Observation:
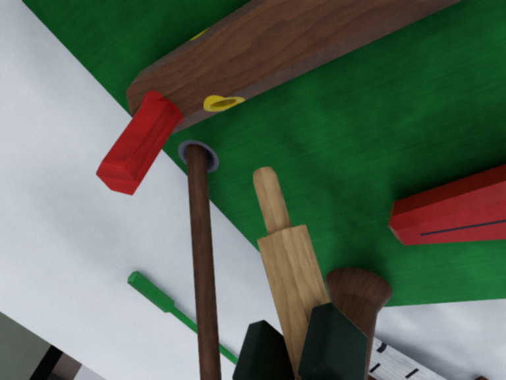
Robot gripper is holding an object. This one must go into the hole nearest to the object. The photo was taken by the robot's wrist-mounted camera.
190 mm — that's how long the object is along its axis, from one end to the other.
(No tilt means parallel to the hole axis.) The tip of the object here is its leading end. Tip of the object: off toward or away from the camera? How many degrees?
Away, 9.5°
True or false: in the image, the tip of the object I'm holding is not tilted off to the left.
False
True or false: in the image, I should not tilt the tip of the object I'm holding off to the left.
True
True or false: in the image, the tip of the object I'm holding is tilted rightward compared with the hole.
False
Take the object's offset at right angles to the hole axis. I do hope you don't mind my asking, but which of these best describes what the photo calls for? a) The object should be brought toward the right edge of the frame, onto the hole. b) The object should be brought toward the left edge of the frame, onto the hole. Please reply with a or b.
b
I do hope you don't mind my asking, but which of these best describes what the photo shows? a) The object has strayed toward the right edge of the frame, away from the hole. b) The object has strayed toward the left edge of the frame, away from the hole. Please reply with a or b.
a
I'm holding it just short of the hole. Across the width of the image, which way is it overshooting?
To the right.
